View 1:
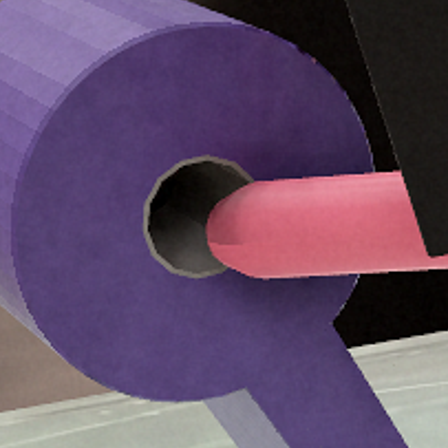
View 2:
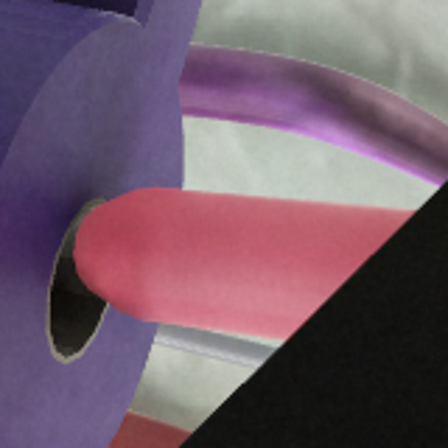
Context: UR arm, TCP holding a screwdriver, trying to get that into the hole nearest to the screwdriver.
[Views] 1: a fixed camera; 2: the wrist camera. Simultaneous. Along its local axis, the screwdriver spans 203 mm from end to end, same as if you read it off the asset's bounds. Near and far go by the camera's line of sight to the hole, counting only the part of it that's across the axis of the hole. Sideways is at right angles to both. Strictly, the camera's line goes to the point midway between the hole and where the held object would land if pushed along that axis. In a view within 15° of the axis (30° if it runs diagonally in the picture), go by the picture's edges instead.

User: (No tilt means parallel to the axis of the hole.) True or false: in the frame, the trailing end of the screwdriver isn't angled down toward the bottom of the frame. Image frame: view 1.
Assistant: True
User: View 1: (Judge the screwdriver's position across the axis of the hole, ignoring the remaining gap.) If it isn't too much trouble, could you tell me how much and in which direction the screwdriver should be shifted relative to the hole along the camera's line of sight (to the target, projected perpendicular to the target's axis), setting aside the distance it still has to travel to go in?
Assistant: 2.9 mm toward the camera
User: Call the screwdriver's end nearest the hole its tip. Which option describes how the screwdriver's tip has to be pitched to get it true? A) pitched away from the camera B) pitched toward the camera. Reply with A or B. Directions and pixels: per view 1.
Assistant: A
